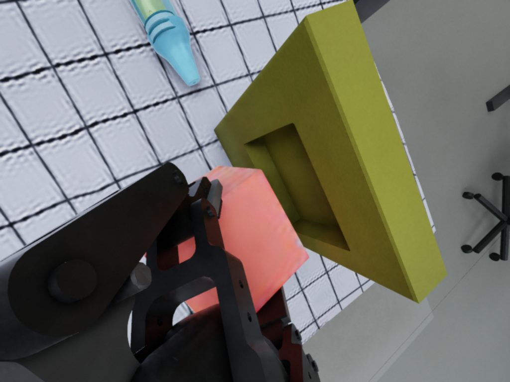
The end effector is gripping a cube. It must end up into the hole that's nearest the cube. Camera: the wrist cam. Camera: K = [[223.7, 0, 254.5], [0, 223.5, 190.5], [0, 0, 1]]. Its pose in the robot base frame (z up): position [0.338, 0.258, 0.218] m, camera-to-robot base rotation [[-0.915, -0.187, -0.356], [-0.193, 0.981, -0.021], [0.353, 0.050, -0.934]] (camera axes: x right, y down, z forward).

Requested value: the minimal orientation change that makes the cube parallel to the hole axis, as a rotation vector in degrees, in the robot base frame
[-3, 4, -5]
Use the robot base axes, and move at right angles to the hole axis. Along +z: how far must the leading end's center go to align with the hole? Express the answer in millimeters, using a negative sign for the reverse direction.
27.8
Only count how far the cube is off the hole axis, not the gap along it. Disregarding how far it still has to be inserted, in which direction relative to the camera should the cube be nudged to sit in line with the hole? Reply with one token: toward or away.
toward
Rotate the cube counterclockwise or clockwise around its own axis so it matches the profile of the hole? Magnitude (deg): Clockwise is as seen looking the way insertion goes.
8 degrees counterclockwise
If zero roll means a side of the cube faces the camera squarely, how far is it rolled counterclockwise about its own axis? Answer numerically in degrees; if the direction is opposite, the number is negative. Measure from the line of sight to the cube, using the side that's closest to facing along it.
-27
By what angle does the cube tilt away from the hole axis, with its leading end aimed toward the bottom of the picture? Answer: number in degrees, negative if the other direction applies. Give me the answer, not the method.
-7
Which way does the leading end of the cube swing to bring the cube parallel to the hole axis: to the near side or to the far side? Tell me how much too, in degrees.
3 degrees to the near side
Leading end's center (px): [260, 207]
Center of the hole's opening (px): [287, 189]
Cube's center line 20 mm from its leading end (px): [239, 224]
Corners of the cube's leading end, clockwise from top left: [218, 165], [261, 166], [311, 259], [259, 231]
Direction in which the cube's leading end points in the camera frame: [0.75, -0.57, 0.34]
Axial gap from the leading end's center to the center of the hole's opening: 13.3 mm
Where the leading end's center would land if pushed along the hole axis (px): [274, 198]
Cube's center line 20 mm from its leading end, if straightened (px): [237, 222]
